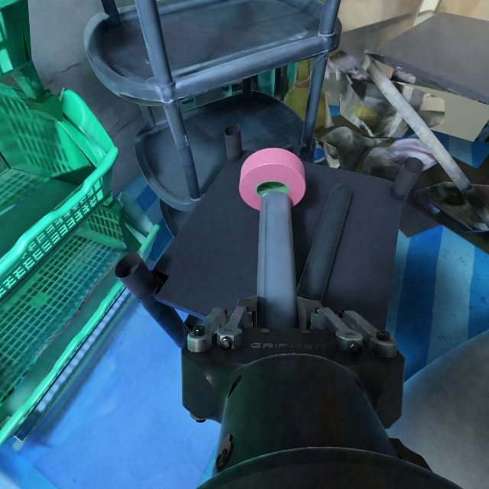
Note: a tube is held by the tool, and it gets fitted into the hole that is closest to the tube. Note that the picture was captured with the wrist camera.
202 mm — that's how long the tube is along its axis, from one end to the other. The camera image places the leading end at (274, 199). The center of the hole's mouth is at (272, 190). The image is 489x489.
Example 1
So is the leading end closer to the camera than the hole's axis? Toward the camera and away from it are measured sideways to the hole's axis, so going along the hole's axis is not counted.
No
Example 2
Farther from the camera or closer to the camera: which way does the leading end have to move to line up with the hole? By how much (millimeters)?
10 mm closer
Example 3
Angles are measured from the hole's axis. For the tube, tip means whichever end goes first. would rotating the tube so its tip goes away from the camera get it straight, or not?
no
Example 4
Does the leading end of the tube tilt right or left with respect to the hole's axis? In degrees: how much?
1 degree left
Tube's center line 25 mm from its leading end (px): (275, 213)
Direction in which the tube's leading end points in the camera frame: [0.07, -0.72, 0.69]
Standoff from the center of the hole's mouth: 5 mm
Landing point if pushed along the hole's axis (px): (274, 197)
